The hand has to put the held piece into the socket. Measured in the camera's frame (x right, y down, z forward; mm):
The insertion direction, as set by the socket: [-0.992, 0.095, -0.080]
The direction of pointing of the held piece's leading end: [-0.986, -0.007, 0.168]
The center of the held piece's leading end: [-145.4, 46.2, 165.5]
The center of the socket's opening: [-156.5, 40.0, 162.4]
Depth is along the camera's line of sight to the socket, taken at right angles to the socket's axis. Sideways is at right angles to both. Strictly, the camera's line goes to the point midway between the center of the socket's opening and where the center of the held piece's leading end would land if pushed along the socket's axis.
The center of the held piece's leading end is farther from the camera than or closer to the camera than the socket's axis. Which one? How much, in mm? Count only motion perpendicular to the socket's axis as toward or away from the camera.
3.4 mm farther
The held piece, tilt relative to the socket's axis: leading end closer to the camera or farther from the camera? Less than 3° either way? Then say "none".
Farther
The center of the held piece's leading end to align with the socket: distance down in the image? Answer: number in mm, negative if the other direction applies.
-6.8
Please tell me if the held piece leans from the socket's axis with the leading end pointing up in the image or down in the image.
Up
